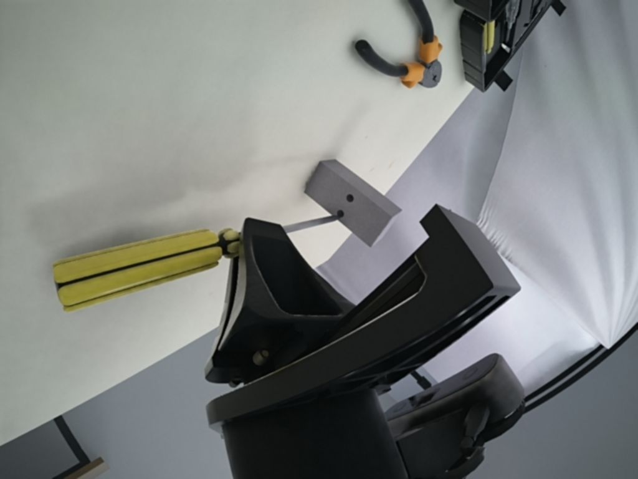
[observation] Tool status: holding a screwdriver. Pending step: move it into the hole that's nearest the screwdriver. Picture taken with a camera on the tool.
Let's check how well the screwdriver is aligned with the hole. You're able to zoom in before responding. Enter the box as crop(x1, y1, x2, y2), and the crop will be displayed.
crop(270, 170, 370, 270)
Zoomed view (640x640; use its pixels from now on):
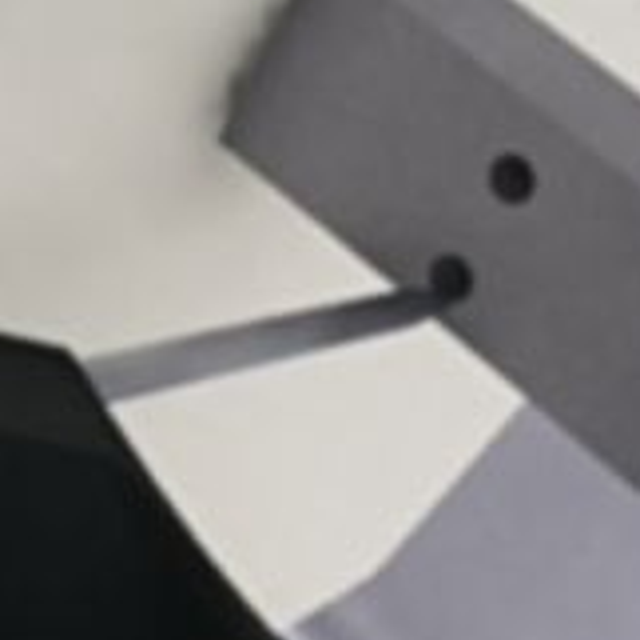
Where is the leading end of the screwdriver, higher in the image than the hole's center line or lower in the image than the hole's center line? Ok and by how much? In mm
lower, 2.0 mm
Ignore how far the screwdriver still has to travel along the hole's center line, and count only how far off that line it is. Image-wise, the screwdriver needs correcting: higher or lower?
Higher
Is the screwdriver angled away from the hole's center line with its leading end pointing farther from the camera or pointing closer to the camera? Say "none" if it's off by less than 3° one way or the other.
none
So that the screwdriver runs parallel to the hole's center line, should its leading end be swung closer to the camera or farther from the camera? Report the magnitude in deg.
farther, 1°
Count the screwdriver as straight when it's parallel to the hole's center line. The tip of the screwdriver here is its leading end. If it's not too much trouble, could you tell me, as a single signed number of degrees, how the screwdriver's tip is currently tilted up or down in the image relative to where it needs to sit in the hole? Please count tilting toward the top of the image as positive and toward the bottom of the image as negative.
-7°
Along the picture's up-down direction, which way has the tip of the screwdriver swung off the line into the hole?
Downward
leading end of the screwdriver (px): x=448, y=298
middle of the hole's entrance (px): x=451, y=278
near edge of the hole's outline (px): x=471, y=269
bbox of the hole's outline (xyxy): [429, 253, 473, 303]
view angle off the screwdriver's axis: 33°
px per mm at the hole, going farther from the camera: 7.4
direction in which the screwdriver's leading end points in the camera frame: [0.59, -0.19, 0.78]
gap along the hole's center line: 1.7 mm
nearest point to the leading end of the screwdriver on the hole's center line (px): x=444, y=281
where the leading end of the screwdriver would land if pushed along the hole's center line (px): x=455, y=295
